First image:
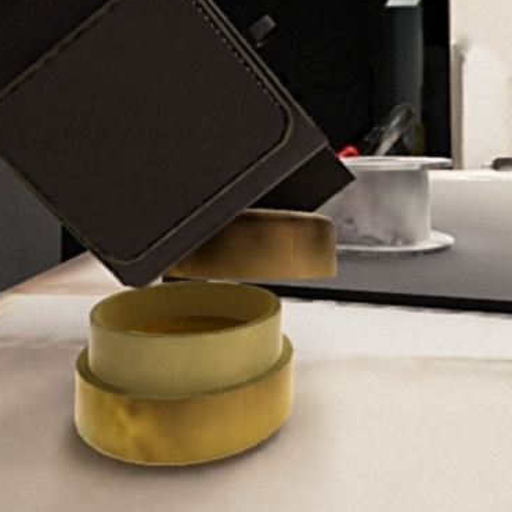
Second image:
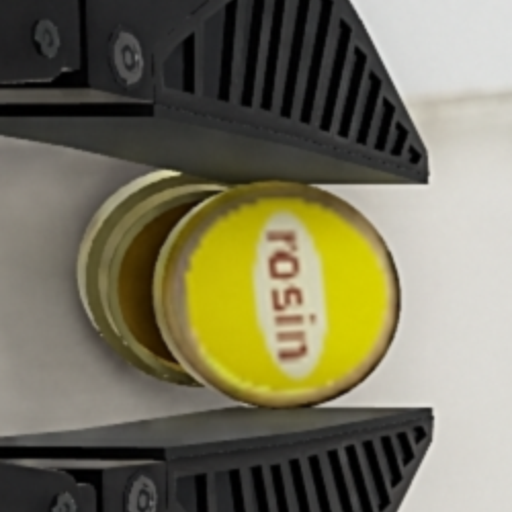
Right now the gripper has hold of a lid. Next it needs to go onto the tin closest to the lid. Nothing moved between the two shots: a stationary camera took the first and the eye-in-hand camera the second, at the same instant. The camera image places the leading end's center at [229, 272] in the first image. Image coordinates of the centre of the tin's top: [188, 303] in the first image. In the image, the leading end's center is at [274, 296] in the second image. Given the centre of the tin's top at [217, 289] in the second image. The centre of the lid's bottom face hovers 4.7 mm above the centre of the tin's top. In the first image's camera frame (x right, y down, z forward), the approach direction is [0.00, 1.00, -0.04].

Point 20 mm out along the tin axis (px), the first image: [189, 164]
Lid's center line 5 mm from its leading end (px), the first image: [231, 236]
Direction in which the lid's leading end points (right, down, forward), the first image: [-0.02, 0.97, -0.23]
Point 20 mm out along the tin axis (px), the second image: [253, 317]
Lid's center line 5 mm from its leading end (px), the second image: [283, 295]
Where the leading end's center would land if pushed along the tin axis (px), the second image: [265, 290]
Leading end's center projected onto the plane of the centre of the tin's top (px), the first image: [229, 306]
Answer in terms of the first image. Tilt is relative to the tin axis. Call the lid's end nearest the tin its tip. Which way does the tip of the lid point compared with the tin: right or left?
Left
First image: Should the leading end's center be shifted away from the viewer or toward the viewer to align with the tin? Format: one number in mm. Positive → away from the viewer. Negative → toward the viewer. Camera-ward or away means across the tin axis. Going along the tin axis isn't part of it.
2.3
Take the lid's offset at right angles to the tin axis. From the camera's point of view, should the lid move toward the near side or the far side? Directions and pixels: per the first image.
Toward the far side.
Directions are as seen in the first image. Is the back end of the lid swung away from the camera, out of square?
Yes
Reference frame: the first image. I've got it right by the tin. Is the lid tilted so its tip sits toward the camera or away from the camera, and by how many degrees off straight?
Tip toward the camera, 10.7°
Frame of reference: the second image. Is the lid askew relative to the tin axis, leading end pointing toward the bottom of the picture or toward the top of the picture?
Down
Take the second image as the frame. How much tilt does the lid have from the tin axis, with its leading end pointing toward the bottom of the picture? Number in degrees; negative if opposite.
11.0
